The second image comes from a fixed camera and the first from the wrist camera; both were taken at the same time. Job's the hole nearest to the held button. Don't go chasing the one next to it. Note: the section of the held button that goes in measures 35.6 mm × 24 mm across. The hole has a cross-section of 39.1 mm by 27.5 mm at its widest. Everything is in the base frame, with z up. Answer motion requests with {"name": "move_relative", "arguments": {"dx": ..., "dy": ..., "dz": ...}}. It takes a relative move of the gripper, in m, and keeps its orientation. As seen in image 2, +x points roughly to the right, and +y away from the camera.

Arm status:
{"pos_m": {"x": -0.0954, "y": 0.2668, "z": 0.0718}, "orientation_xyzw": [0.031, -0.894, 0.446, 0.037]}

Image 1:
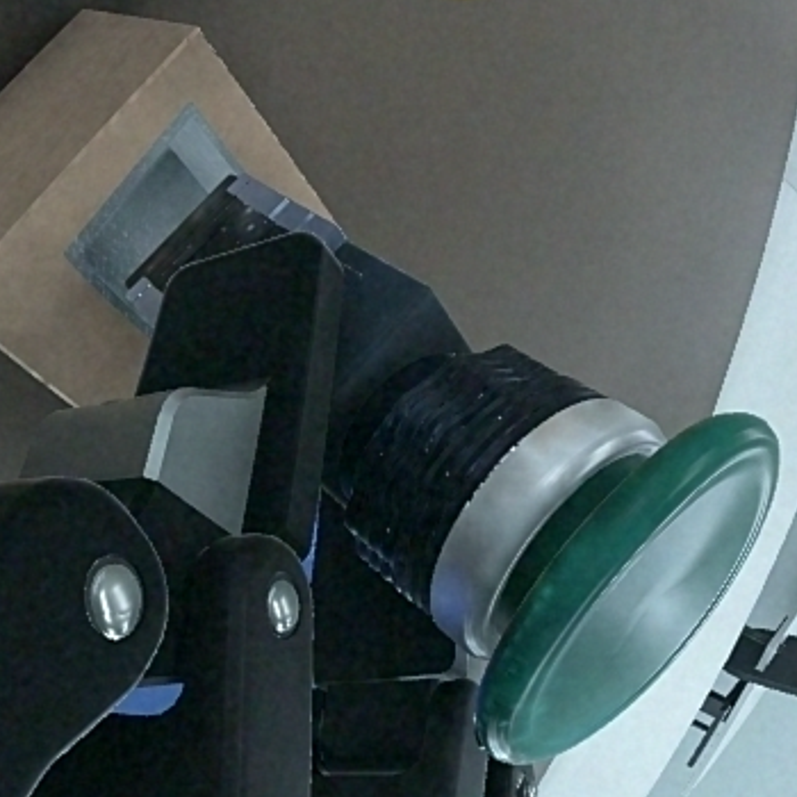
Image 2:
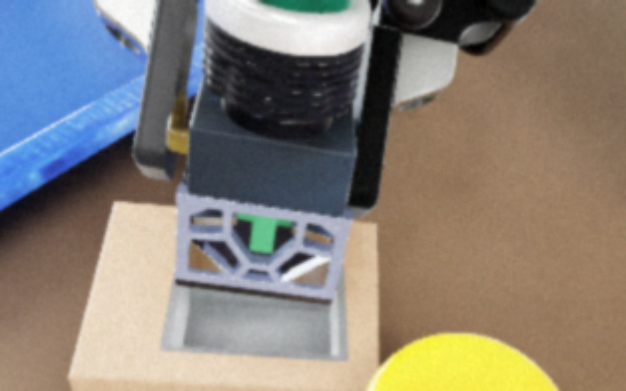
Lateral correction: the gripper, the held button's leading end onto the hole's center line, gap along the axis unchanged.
{"name": "move_relative", "arguments": {"dx": 0.0008, "dy": -0.0023, "dz": 0.0000}}

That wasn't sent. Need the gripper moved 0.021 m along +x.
{"name": "move_relative", "arguments": {"dx": 0.0210, "dy": 0.0000, "dz": 0.0000}}
